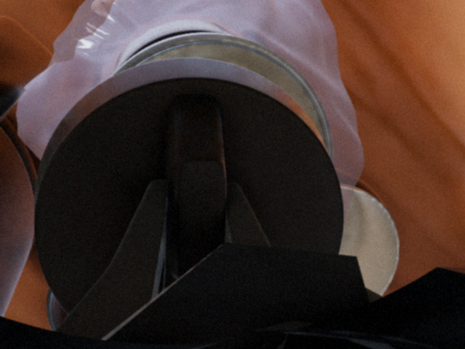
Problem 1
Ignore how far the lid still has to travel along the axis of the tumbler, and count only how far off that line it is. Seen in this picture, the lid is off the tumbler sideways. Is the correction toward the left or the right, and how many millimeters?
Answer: Toward the right, 8.1 mm

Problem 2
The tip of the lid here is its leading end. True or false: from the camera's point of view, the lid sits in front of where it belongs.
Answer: False
